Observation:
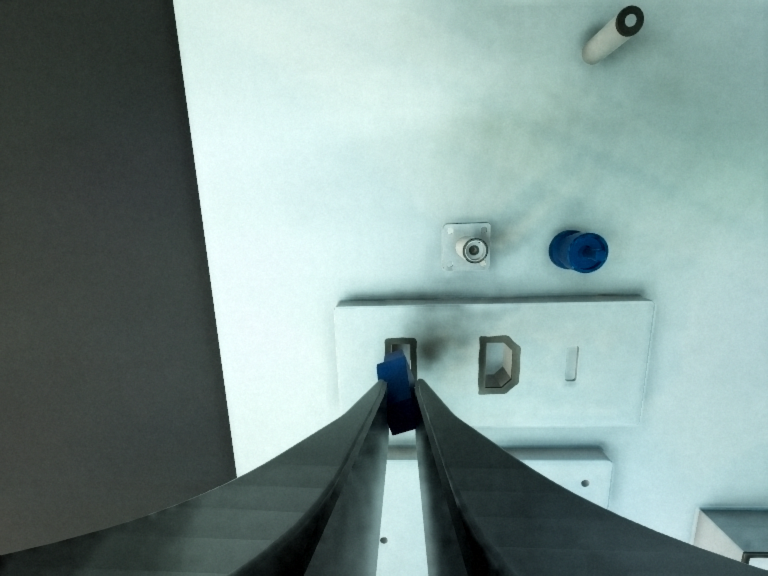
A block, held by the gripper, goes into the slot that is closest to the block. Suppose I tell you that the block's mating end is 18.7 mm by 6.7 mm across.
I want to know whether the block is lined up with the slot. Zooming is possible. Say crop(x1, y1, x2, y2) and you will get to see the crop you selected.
crop(330, 300, 470, 440)
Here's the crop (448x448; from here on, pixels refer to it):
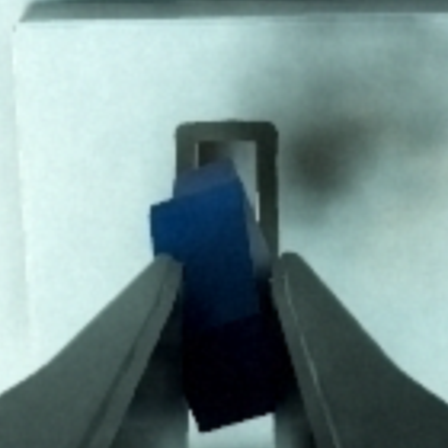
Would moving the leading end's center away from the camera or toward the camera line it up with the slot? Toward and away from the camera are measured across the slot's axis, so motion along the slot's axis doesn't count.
away
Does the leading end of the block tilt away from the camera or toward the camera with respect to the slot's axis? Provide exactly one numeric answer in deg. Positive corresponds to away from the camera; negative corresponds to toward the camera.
-1
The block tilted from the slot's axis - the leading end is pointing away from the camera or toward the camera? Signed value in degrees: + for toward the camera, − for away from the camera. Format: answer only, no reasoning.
1
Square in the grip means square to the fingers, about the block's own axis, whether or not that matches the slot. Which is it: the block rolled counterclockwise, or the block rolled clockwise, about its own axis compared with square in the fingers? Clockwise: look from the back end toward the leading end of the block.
counterclockwise
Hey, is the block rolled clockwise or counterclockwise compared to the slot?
counterclockwise
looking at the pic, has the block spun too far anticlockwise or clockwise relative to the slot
anticlockwise
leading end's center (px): [231, 238]
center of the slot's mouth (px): [227, 217]
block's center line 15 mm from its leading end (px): [231, 310]
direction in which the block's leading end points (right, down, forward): [0.06, -0.22, 0.97]
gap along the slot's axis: 9 mm
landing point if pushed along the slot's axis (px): [231, 202]
